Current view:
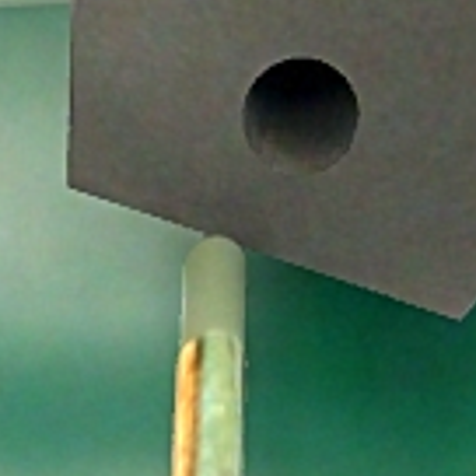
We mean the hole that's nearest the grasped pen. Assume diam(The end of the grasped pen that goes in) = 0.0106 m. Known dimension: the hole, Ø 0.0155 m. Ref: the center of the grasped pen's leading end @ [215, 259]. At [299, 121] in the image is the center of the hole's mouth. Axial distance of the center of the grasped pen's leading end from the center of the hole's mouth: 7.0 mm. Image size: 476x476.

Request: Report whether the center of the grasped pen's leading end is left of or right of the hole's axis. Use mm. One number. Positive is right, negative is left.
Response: -6.7
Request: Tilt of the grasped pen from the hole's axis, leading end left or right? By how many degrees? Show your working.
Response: Leading end at [215, 259]
30 mm back along its center line: [208, 432]
If it were straight, that would be at [167, 438]
The difference has a component of 39.0 px right
At about 6.5 px/mm, that's 39.0 / 6.5 = 6.0 mm
Its tail end leans asin(6.0 / 30) = 12° that way, so its leading end points left
Answer: 12 degrees left
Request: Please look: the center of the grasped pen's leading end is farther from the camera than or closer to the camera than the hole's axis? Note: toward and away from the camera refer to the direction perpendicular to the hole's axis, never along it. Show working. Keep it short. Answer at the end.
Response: Leading end at [215, 259], hole at [299, 121]
Gap along the axis ≈ 7.0 mm
Pushed straight in, it lands at [226, 218]
Its miss has a component of 112.6 px farther from the camera
Scale that way ≈ 6.33 px/mm
Offset = 112.6 / 6.33 = 17.8 mm
Answer: farther
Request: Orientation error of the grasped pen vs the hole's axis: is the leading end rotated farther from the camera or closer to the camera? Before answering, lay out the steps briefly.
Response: If it were straight, the grasped pen would be seen about 51° from end-on
It's seen about 45° from end-on
Its tail end leans 51 - 45 = 6° closer to the camera, so its leading end points farther from the camera
Answer: farther
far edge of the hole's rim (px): [283, 173]
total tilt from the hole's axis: 13 degrees
